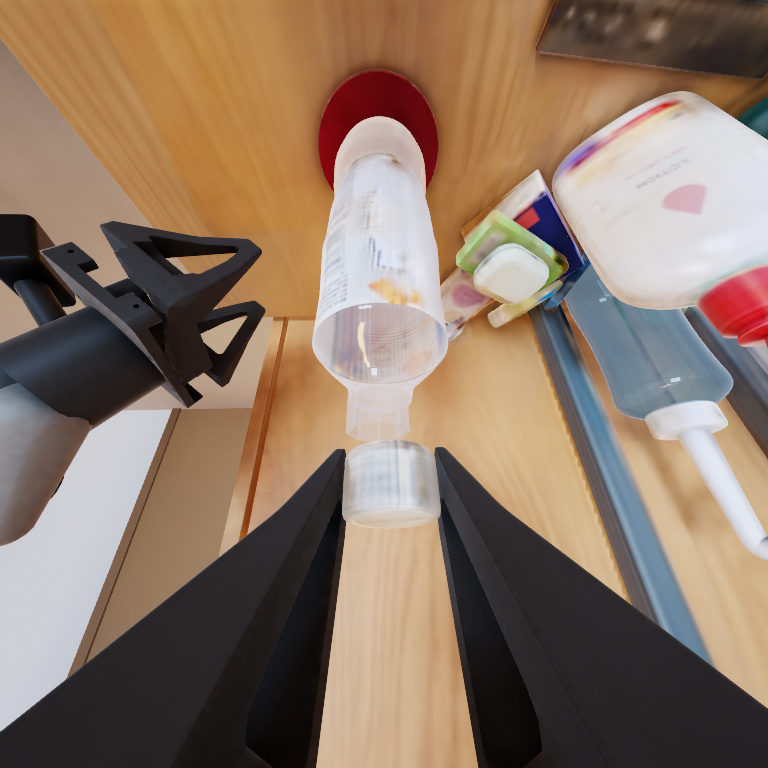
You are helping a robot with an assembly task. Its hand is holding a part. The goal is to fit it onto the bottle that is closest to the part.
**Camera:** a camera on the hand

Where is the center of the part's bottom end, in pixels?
(389, 456)
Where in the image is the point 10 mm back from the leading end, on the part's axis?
(390, 487)
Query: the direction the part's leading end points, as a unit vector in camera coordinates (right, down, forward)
[-0.01, -0.80, 0.60]
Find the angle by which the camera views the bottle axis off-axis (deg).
71
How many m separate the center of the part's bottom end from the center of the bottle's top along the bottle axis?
0.0112 m
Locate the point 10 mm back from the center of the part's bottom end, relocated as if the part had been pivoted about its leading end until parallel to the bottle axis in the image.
(390, 488)
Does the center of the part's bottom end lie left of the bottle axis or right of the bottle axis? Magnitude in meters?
0.0043 m right
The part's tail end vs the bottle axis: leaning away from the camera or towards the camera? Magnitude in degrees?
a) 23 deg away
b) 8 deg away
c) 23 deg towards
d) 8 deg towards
d
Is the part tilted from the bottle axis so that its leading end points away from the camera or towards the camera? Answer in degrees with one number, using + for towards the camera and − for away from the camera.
-8
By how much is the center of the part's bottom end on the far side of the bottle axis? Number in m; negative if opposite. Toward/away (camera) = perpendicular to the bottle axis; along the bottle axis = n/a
-0.0088
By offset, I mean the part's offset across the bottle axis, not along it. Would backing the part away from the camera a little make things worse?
No
